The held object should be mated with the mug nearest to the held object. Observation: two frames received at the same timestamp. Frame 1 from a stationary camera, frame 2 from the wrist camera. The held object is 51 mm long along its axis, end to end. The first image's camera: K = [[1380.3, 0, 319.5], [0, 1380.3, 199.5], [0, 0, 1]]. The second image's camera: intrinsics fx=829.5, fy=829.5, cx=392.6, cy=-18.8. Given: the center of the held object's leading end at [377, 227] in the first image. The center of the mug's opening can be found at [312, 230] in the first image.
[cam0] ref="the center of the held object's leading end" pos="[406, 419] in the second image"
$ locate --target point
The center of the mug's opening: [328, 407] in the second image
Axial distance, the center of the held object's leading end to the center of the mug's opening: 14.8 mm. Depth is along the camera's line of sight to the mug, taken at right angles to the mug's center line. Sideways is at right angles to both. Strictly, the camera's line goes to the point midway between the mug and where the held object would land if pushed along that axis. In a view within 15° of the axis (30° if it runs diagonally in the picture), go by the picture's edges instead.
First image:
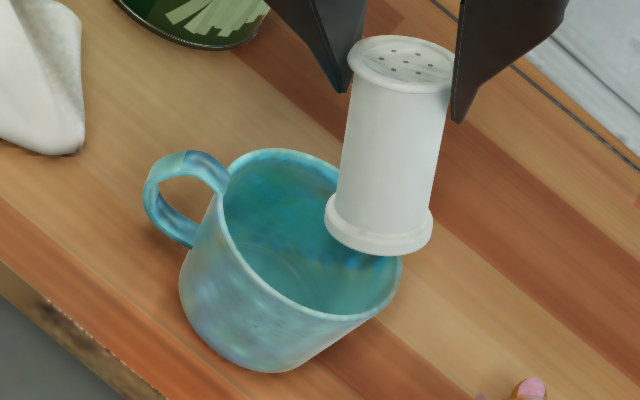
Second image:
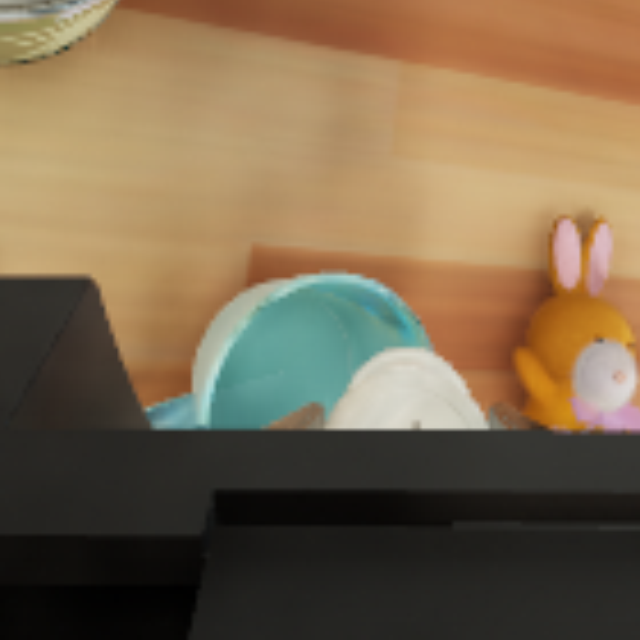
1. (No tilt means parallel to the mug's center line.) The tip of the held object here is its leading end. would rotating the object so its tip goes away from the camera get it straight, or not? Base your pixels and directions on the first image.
yes
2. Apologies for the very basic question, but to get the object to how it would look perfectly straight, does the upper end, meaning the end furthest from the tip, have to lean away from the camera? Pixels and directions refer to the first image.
No
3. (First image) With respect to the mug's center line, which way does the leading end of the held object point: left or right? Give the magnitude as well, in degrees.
Right, 26°
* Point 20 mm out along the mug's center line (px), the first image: [348, 187]
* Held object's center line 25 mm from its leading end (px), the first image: [391, 148]
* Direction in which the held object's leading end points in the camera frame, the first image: [-0.12, 0.84, 0.52]
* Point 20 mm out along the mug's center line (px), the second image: [361, 431]
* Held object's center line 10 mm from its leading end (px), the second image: [406, 426]
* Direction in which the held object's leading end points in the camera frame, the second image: [0.02, 0.34, 0.94]
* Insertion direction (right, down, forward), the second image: [-0.42, 0.20, 0.89]
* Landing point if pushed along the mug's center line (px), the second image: [379, 402]
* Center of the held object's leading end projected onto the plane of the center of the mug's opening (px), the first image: [350, 257]
